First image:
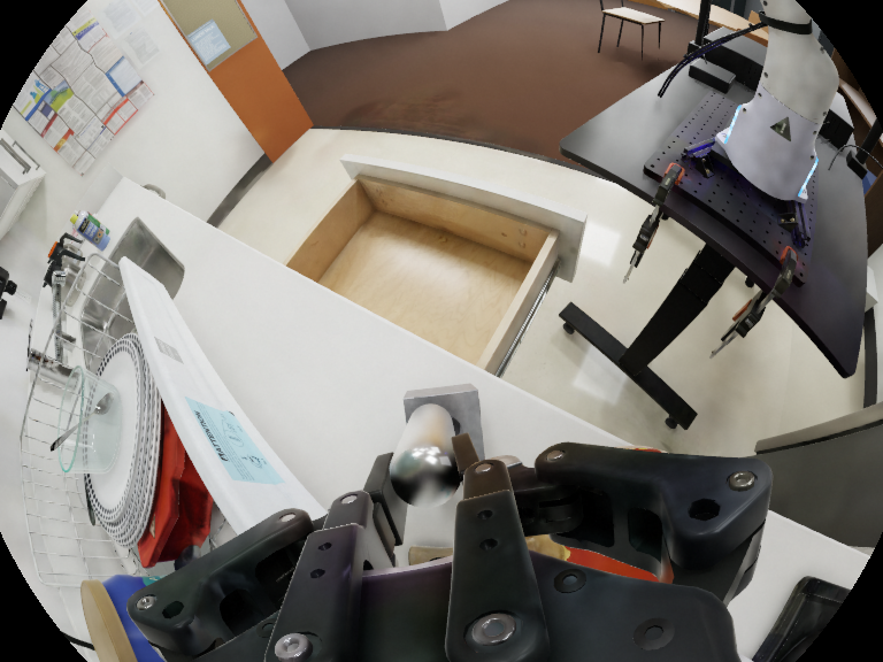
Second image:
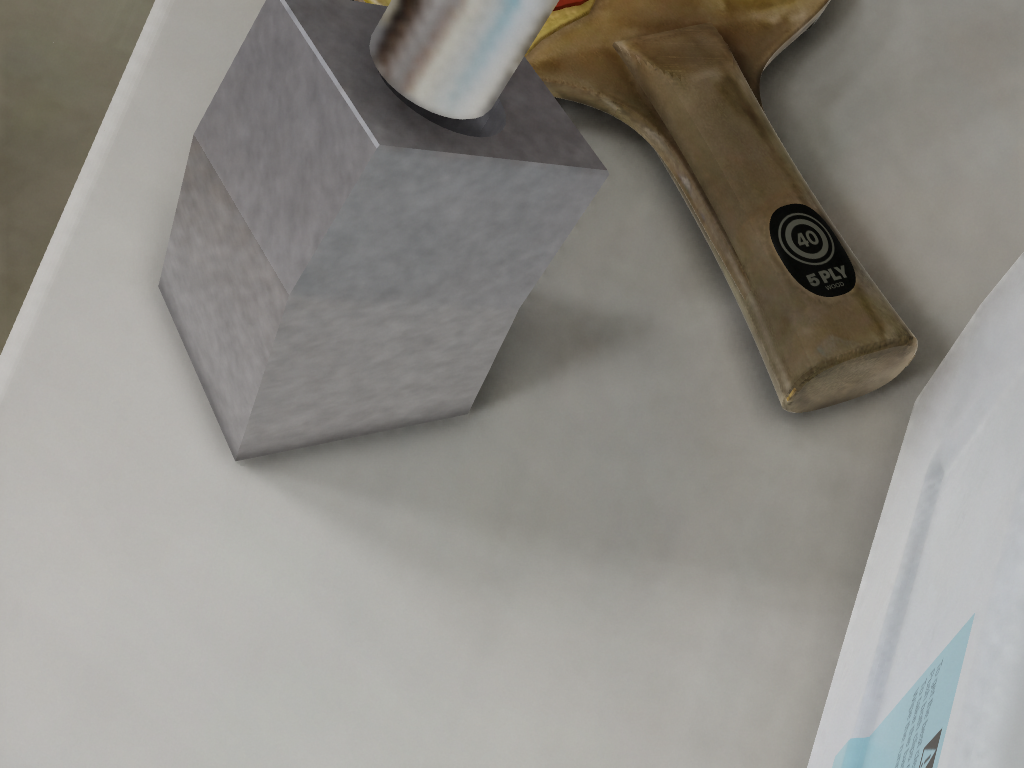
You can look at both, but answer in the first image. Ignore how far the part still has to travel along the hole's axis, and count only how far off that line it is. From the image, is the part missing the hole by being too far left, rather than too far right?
Yes

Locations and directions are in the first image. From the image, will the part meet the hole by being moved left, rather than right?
No

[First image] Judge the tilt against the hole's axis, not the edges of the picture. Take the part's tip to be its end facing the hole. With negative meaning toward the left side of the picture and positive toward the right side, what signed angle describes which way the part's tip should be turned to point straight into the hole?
-2°

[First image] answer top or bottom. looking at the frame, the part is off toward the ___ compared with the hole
top

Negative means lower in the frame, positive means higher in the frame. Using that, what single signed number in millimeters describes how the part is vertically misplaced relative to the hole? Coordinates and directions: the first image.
+8.9 mm
